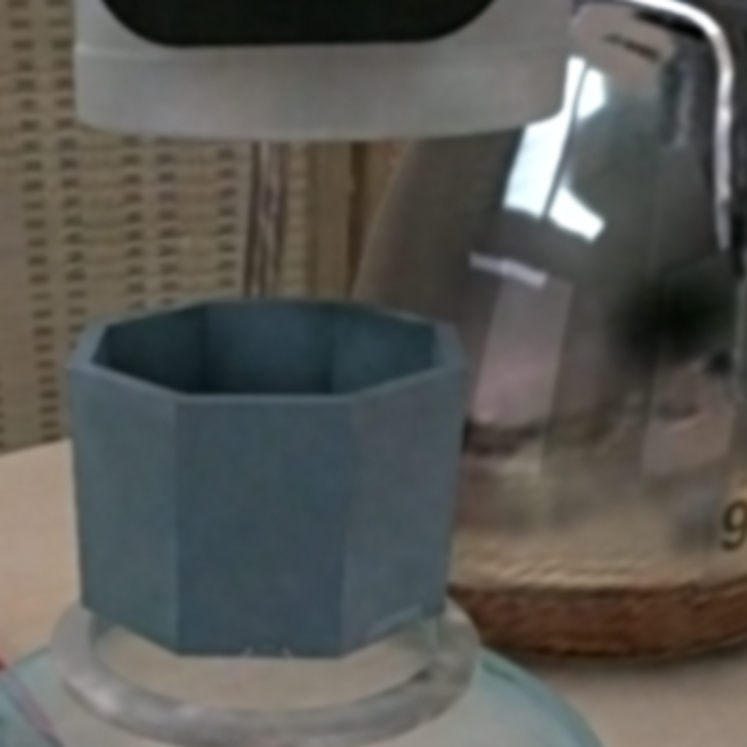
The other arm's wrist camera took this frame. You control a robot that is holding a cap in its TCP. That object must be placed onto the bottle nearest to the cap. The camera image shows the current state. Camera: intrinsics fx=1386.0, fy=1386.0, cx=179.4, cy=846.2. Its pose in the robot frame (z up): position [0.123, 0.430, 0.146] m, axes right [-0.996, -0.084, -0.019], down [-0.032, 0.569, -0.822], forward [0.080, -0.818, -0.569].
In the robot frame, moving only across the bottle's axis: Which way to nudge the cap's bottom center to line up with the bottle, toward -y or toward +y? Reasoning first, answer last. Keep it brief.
Move to the right ≈ -2.9 mm, along [-1.00, -0.01, 0.00]
Move away from the viewer ≈ -8.8 mm, along [0.01, -1.00, 0.00]
y: -2.9 × -0.01 + -8.8 × -1.0 = 8.8 mm
Final answer: +y
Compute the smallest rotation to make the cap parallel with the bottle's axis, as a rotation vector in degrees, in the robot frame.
[-2, 0, 0]
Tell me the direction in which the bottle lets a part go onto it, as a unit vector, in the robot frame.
[0.00, 0.00, -1.00]
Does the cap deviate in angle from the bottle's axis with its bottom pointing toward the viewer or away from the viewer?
toward
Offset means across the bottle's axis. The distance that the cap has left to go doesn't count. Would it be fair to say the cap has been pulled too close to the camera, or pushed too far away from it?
pushed
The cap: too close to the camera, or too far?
Too far
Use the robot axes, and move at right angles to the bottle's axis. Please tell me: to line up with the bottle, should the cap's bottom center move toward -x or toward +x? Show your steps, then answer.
Move to the right ≈ -2.9 mm, along [-1.00, -0.01, 0.00]
Move away from the viewer ≈ -8.8 mm, along [0.01, -1.00, 0.00]
x: -2.9 × -1.0 + -8.8 × 0.01 = 2.8 mm
Final answer: +x
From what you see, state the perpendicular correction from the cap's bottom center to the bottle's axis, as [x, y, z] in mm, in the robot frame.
[2.8, 8.8, 0.0]
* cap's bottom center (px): [317, 113]
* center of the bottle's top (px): [268, 343]
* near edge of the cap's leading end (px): [320, 142]
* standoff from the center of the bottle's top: 12.6 mm
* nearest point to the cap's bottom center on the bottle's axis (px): [271, 133]
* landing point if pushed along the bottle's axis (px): [311, 310]
